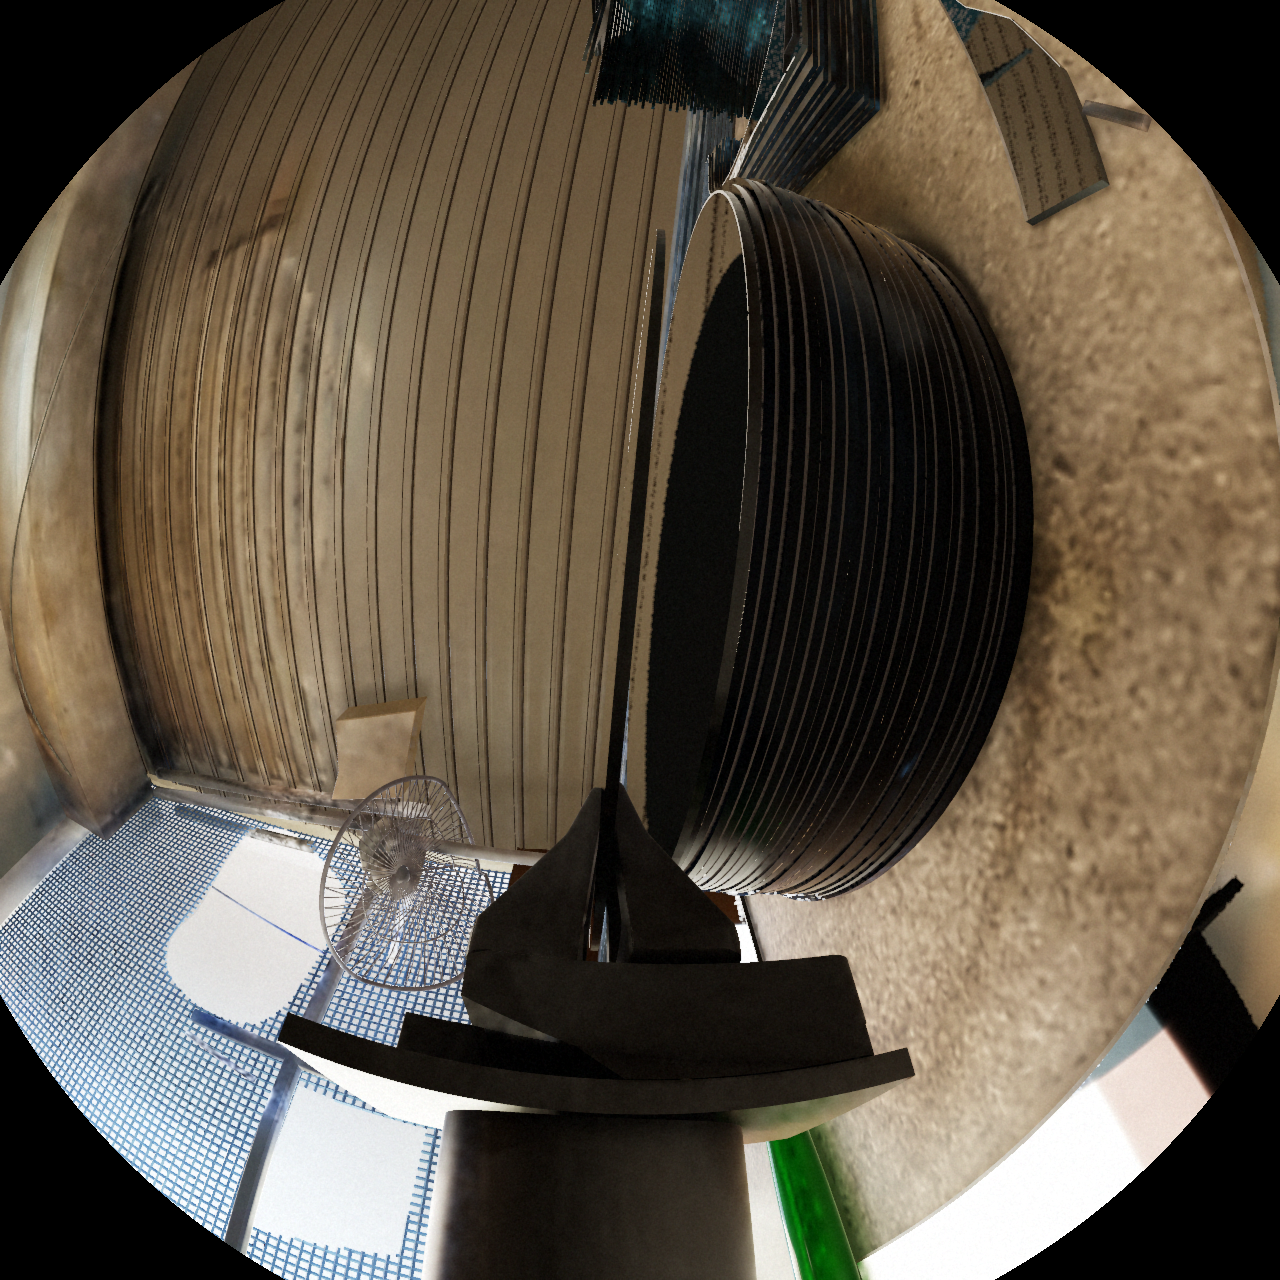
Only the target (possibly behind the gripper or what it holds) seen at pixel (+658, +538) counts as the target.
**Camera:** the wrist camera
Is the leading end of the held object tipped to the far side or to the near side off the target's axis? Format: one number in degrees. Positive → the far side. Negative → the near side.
0
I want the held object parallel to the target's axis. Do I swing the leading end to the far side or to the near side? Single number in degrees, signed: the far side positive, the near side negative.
0
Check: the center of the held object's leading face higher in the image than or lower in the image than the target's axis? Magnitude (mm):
25.4 mm lower
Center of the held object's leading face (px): (621, 589)
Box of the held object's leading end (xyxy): [595, 230, 665, 949]
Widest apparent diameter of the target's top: 707 px
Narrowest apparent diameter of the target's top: 95 px
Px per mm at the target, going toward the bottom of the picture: 2.1
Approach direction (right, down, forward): [0.99, 0.09, 0.07]
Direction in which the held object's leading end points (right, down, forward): [0.99, 0.09, 0.06]
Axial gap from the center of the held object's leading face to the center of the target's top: 15.3 mm
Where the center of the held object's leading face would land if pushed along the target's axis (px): (653, 592)
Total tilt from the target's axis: 0°
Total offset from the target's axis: 25.6 mm
